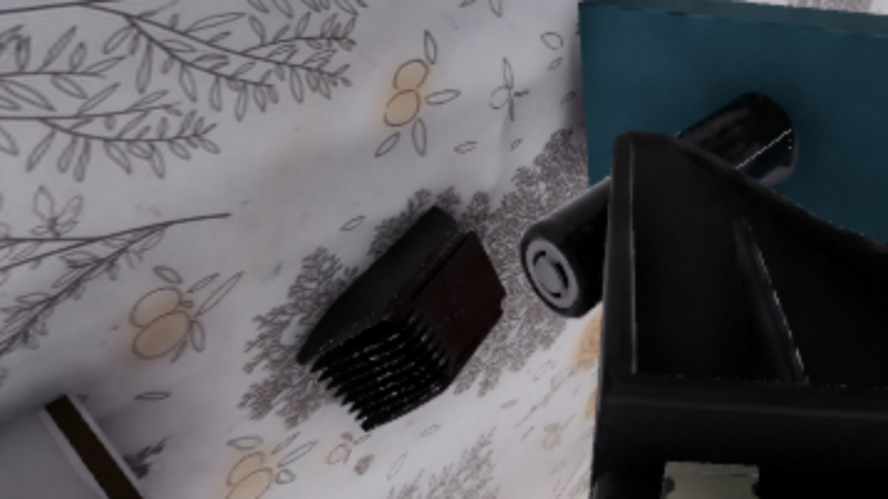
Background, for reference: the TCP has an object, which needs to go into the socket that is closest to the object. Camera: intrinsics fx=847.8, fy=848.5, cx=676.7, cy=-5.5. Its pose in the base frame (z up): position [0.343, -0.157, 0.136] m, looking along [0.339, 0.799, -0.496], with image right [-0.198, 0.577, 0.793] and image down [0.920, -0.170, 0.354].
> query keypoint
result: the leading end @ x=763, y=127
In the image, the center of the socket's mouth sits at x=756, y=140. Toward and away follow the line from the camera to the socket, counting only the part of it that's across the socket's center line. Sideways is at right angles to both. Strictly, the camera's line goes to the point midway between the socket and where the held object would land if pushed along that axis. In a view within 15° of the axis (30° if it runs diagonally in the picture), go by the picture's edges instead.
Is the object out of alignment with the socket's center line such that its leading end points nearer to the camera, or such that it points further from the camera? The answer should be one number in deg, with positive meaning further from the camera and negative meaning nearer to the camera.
-9

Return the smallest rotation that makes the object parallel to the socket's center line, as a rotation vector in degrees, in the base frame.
[-3, 0, -8]

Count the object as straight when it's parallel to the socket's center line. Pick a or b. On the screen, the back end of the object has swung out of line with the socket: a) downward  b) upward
a

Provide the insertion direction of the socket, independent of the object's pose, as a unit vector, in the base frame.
[0.00, 1.00, 0.00]

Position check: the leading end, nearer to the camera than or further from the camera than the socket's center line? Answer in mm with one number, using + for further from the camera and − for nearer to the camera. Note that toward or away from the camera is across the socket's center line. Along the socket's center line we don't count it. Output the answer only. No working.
-6.6

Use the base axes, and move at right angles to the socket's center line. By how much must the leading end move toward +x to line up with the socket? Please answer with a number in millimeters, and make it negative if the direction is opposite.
6.3
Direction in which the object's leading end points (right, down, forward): [0.64, -0.28, 0.71]
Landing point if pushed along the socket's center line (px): x=771, y=122
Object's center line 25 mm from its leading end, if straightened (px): x=704, y=162
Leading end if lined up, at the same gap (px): x=748, y=145
